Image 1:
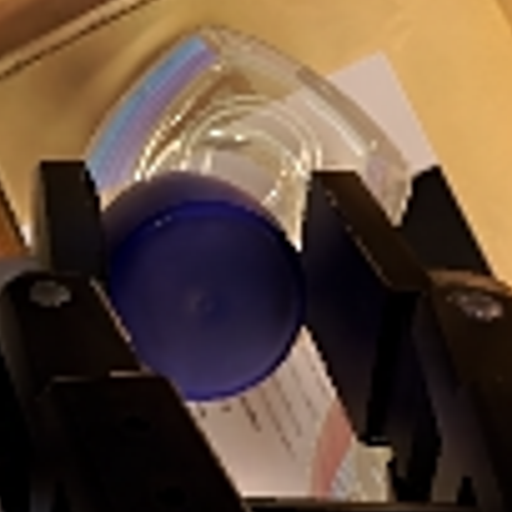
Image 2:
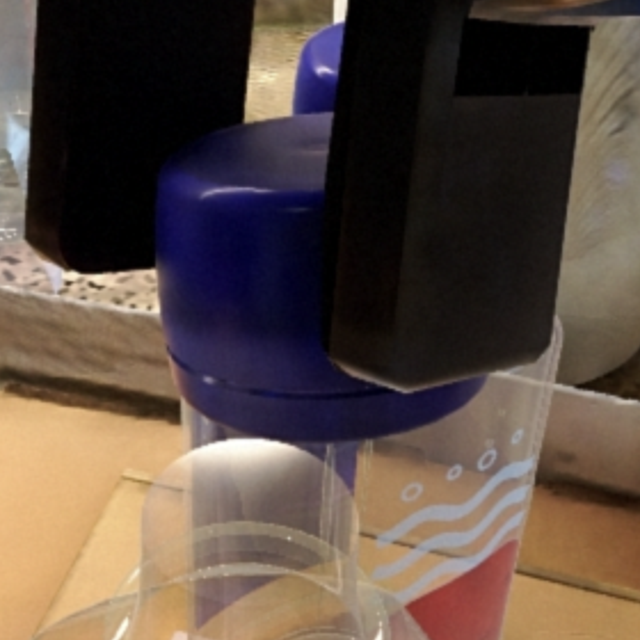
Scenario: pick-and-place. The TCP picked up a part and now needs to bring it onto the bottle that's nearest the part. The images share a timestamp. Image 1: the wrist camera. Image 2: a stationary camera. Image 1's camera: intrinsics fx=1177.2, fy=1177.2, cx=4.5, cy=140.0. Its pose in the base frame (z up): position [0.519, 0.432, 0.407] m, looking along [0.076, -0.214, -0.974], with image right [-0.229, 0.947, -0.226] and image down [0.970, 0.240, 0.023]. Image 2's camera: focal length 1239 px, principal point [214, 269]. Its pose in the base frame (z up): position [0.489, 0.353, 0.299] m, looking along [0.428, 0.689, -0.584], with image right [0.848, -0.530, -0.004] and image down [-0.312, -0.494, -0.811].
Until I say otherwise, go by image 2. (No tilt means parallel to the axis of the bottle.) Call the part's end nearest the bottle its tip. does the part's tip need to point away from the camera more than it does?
yes
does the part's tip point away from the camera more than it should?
no
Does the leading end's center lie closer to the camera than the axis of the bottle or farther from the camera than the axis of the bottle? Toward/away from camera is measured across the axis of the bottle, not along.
farther
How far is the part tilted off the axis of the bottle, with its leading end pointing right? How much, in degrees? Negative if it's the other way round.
6
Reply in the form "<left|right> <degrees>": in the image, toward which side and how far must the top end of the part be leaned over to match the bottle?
right 6
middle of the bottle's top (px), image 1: [218, 219]
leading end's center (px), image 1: [179, 264]
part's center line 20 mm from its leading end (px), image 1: [203, 301]
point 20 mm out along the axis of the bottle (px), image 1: [212, 230]
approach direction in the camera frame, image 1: [0.23, -0.02, 0.97]
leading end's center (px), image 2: [331, 370]
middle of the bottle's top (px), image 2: [250, 516]
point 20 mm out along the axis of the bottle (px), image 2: [253, 368]
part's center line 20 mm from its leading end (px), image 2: [319, 165]
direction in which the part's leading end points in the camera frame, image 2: [0.08, 0.93, 0.35]
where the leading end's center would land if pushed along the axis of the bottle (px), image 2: [321, 514]
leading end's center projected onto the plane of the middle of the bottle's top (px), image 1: [188, 249]
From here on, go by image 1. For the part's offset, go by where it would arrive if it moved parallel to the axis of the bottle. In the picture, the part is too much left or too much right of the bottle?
Too much left
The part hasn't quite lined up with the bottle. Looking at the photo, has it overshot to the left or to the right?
It has overshot to the left.
